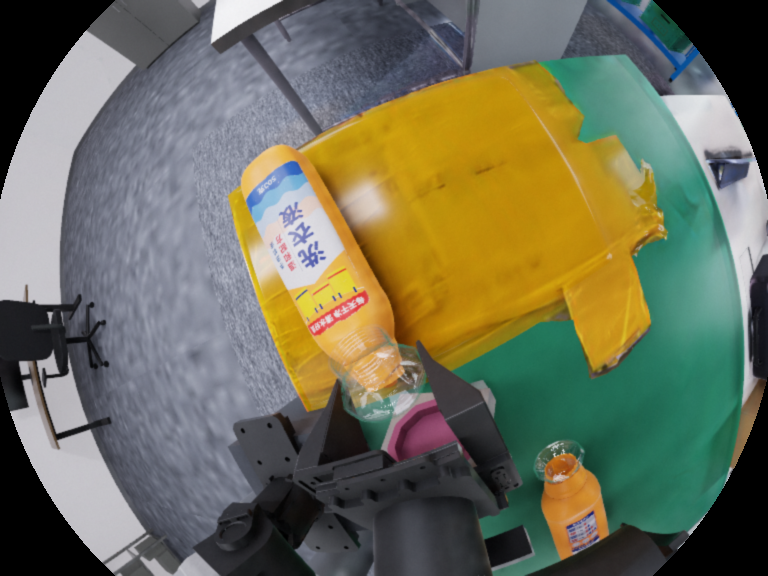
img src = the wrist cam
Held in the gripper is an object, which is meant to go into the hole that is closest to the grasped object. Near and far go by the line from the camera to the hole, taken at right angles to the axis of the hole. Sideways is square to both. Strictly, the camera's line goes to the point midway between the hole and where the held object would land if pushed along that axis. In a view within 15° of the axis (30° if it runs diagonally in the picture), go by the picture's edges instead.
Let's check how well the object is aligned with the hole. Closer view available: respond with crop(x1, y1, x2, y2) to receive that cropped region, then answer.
crop(320, 280, 510, 470)
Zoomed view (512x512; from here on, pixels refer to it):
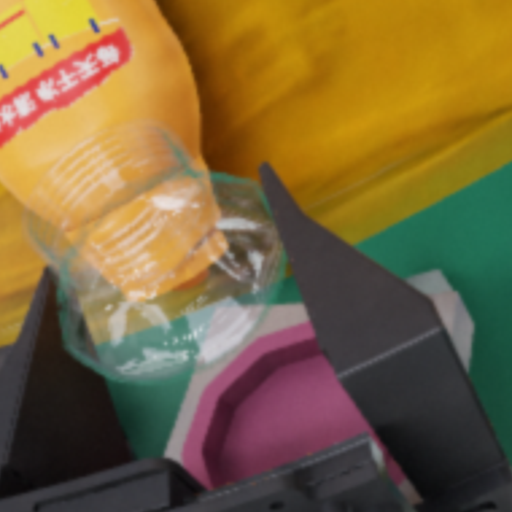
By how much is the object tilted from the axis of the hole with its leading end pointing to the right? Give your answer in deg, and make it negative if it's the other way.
-3.4
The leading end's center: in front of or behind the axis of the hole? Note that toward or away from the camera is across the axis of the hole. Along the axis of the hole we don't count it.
behind
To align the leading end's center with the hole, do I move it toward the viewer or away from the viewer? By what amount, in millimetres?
toward, 13.6 mm
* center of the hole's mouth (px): [297, 428]
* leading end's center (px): [181, 288]
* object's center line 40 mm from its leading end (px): [102, 188]
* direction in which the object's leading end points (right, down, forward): [0.47, 0.78, 0.41]
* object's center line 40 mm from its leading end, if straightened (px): [93, 194]
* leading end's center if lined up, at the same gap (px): [190, 329]
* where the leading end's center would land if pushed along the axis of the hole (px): [285, 392]
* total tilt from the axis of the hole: 3.5 degrees
